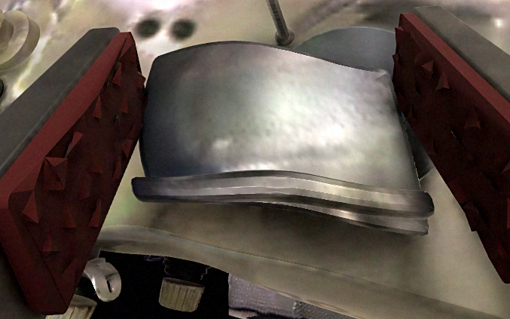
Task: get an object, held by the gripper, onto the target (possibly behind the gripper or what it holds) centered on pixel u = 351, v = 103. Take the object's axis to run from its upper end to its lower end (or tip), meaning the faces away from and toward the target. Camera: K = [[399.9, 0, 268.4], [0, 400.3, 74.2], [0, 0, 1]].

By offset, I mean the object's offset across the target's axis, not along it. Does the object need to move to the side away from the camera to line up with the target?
Yes

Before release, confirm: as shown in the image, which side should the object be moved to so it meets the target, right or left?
Right

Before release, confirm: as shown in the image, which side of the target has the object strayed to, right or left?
Left

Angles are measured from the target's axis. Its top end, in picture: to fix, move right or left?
left

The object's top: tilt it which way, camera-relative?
Toward the camera.

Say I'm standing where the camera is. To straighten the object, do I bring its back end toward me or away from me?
Toward

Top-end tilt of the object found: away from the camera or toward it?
The top end is tilted 2° away from the camera.
